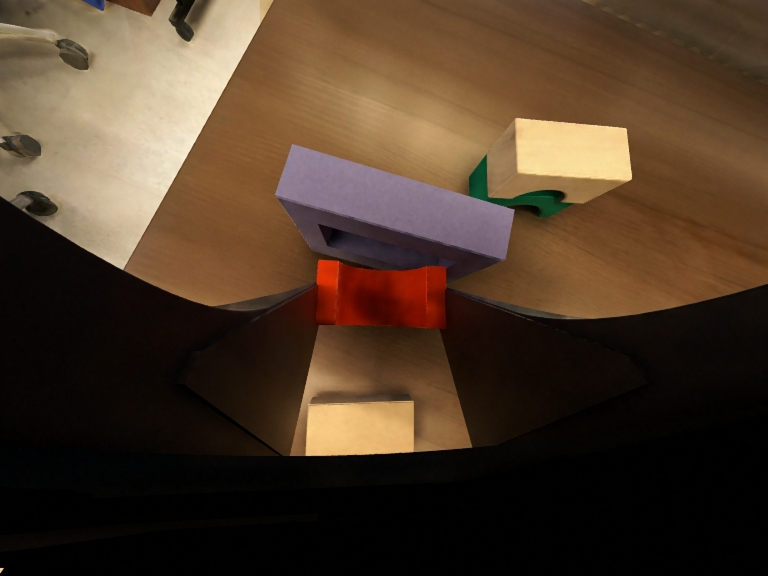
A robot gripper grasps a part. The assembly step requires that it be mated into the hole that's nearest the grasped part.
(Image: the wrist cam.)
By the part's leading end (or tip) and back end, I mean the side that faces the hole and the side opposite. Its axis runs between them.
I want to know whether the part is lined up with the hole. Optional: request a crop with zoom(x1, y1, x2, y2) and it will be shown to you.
zoom(270, 130, 540, 400)
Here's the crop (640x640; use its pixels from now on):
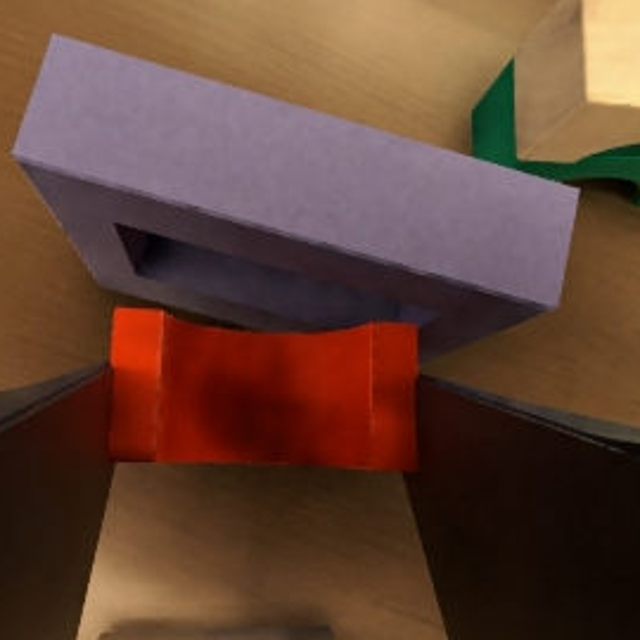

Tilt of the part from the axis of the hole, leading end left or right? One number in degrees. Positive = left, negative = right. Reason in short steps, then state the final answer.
Leading end at [263, 328]
20 mm back along its center line: [259, 419]
If it were straight, that would be at [240, 416]
The difference has a component of 19.7 px right
At about 4.68 px/mm, that's 19.7 / 4.68 = 4.2 mm
Its back end leans asin(4.2 / 20) = 12° that way, so its leading end points left
Answer: 12

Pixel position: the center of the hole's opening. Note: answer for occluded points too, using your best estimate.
[271, 292]

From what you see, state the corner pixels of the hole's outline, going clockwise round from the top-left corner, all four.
[112, 221], [442, 313], [390, 344], [136, 275]

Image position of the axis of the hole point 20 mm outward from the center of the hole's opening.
[248, 380]

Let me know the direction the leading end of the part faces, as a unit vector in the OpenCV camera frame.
[0.04, -0.99, 0.12]

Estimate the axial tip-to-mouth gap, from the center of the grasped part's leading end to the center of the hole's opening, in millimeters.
7.6 mm

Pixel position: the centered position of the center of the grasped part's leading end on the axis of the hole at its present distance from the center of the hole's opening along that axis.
[263, 325]

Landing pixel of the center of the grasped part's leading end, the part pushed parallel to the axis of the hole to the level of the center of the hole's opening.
[272, 295]
